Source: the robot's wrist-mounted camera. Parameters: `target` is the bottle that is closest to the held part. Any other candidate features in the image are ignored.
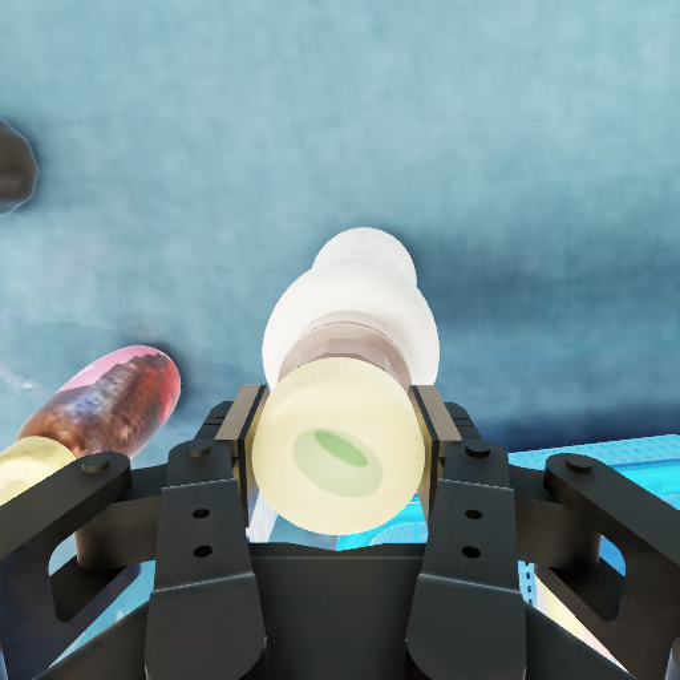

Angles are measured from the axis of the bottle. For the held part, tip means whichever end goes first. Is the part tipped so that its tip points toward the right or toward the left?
Its tip points toward the left.
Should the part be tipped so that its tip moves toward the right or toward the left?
Its tip should move toward the right.
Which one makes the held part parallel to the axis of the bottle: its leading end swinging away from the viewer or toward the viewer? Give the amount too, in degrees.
0°
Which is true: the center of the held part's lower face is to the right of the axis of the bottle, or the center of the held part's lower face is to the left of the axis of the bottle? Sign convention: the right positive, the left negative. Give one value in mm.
0.2
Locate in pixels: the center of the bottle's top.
(340, 409)
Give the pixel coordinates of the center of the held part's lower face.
(338, 428)
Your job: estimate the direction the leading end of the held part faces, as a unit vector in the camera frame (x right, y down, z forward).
[0.00, -0.29, 0.96]
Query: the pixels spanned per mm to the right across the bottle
3.5
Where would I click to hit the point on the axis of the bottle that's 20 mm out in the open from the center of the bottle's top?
(335, 441)
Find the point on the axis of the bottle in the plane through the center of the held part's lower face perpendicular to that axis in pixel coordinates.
(337, 428)
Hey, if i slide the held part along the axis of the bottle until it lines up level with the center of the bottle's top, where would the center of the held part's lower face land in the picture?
(341, 409)
